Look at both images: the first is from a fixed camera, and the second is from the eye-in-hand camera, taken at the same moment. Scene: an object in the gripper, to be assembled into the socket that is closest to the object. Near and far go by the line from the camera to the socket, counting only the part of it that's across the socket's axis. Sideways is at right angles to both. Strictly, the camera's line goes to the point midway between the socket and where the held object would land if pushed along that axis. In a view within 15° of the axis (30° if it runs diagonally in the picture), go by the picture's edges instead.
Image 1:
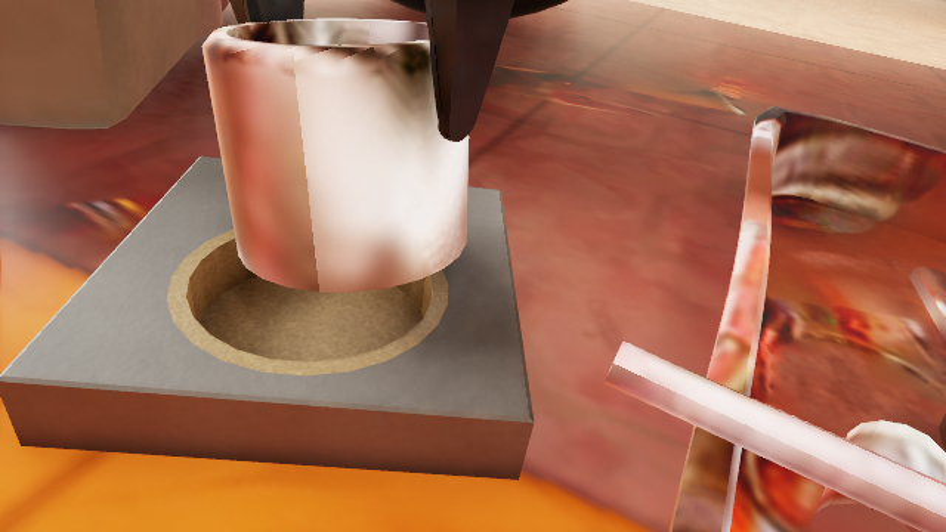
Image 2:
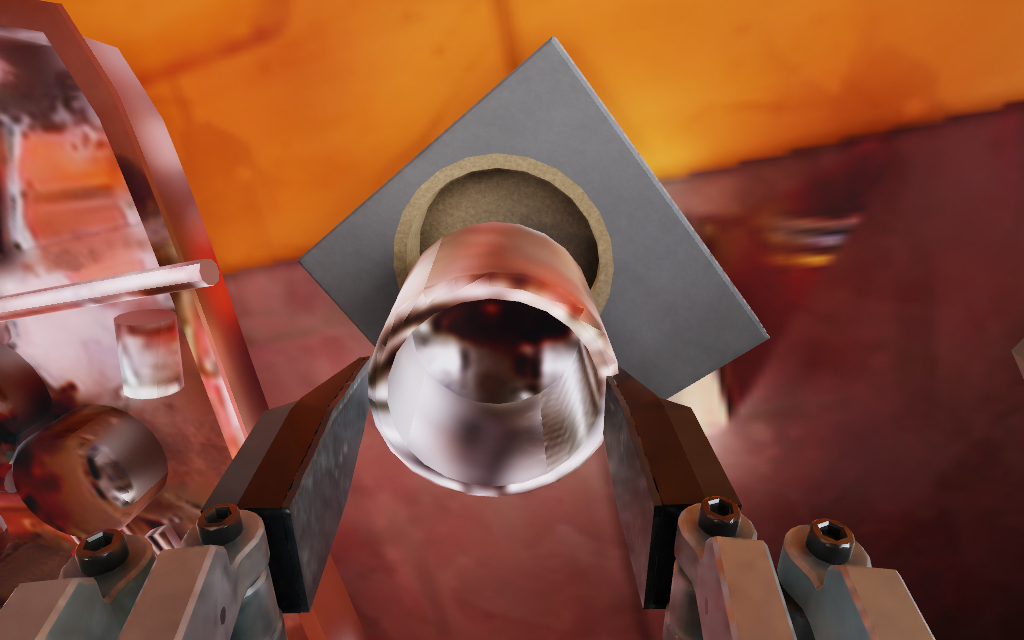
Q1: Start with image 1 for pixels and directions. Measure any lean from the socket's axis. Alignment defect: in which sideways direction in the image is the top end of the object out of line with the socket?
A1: Left

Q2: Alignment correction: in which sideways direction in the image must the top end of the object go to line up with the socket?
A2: Right

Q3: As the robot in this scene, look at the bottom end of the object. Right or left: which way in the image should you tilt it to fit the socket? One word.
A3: left

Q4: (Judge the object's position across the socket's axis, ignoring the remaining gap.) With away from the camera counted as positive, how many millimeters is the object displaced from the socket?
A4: 8 mm

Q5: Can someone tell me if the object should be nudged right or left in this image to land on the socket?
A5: It should be nudged left.

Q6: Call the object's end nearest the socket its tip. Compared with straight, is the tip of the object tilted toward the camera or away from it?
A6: The tip is tilted 6° toward the camera.

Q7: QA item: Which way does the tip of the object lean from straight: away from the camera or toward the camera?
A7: The tip leans 6° toward the camera.
